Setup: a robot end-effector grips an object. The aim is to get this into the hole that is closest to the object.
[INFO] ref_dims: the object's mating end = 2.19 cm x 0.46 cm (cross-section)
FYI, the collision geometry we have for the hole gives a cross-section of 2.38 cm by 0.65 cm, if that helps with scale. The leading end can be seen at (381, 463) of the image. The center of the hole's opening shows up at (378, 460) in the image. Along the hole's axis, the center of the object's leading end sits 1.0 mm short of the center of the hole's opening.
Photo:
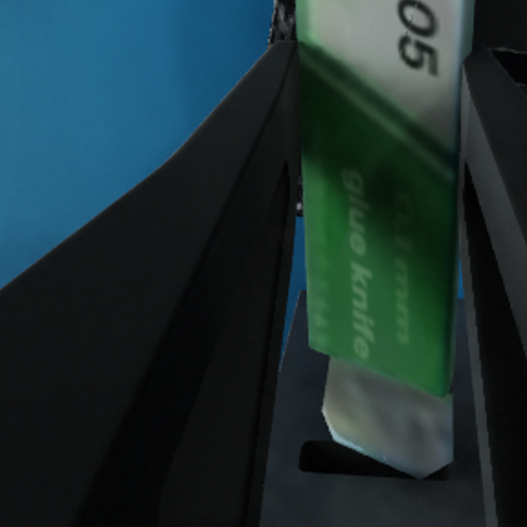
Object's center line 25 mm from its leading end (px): (384, 330)
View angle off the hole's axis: 52°
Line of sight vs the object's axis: 37°
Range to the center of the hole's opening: 16.1 cm
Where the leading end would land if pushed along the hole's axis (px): (381, 469)
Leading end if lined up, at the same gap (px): (378, 453)
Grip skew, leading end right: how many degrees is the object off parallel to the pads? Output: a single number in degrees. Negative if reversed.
-1
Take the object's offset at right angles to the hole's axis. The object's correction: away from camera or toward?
Away from the camera.
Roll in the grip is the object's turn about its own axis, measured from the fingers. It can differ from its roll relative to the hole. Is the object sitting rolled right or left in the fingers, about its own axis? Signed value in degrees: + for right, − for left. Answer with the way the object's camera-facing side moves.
-19
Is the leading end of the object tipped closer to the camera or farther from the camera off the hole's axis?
Farther
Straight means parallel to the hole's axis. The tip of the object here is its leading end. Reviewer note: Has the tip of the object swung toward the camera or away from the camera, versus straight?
The tip has swung 14° away from the camera.
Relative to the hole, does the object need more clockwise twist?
No.
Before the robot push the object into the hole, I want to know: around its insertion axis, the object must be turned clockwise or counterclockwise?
Counterclockwise
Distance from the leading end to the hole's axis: 2 mm
